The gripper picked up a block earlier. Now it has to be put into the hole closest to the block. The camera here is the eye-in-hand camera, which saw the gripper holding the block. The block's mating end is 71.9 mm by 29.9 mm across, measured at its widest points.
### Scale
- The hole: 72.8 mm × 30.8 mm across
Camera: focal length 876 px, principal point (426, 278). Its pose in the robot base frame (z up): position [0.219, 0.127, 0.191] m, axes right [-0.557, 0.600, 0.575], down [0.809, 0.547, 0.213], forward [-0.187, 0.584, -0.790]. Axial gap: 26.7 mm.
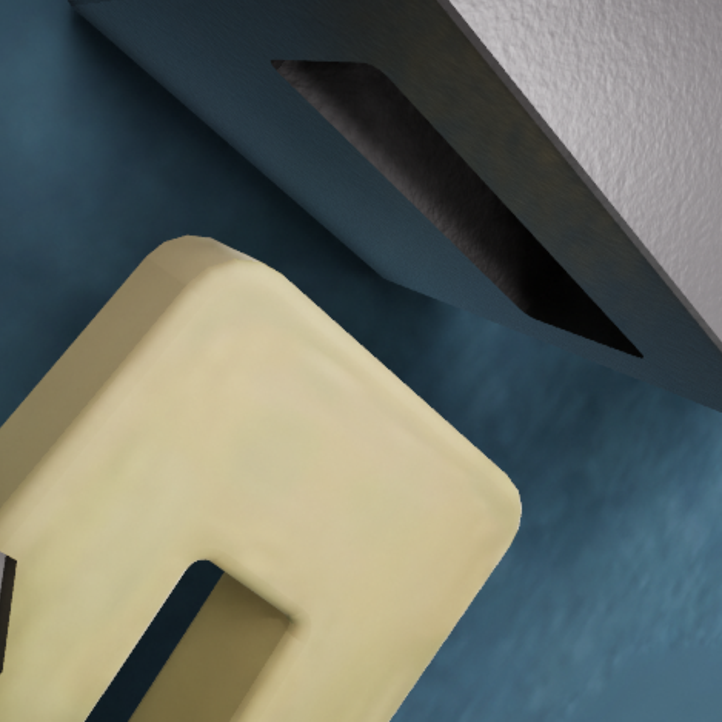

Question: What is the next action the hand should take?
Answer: Swing the block's back end 4° right, pivoting on its leading end. Turn it 7° clockwise, as seen from its back end. Move the block 10.4 mm to the near side. Then guide it straight in.
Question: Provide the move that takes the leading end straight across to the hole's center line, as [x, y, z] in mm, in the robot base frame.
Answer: [0.0, -6.0, 8.5]
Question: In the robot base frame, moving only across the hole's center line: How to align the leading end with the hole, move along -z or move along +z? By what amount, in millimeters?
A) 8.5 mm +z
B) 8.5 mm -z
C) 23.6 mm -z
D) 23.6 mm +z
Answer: A
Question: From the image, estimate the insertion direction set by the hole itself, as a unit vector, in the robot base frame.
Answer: [-1.00, 0.00, 0.00]
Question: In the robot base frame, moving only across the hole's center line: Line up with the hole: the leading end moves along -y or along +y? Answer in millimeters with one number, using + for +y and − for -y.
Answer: -6.0
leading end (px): (369, 363)
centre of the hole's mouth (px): (469, 220)
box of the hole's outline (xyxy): [264, 59, 648, 361]
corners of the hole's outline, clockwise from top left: (264, 59), (374, 63), (648, 361), (527, 316)
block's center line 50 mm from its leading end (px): (164, 619)
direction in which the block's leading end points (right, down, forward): [0.61, -0.76, 0.20]
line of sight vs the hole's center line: 75°
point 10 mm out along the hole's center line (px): (434, 271)
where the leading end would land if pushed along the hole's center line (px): (459, 233)
